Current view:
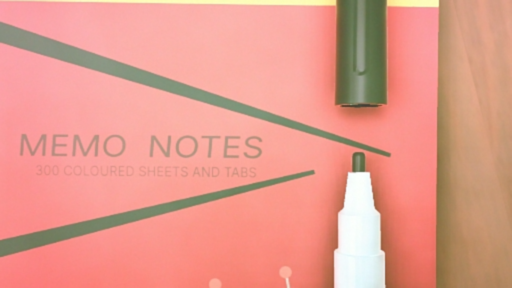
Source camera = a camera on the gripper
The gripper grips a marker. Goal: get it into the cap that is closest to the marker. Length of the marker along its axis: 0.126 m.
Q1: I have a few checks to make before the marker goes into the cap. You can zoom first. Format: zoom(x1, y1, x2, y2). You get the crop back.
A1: zoom(270, 70, 450, 250)
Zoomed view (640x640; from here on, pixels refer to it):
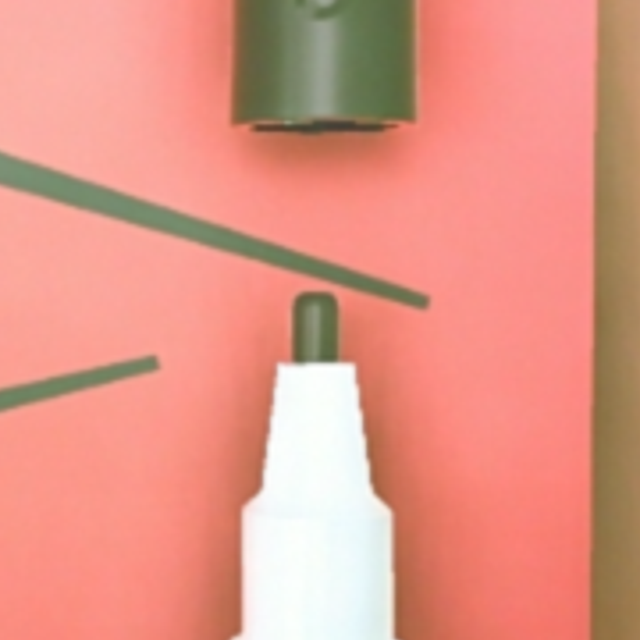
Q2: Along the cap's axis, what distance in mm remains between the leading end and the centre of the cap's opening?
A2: 13 mm
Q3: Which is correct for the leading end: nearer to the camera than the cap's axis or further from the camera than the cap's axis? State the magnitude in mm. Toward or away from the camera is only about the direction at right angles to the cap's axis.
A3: Unclear from this view: somewhere between 4 mm nearer and 11 mm further. A closer look or another angle would help.
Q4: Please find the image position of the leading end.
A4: (315, 291)
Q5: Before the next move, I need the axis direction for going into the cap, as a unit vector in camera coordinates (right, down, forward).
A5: [0.01, -1.00, 0.00]
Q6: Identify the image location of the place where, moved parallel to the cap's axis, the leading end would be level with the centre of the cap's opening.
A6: (316, 129)
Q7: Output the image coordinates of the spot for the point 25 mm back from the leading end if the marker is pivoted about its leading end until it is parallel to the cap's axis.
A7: (313, 594)
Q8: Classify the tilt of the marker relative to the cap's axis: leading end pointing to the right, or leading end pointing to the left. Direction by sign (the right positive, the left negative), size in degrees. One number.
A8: -1
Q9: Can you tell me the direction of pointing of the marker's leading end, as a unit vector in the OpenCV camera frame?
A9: [0.00, -1.00, 0.01]
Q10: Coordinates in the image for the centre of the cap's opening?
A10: (322, 127)
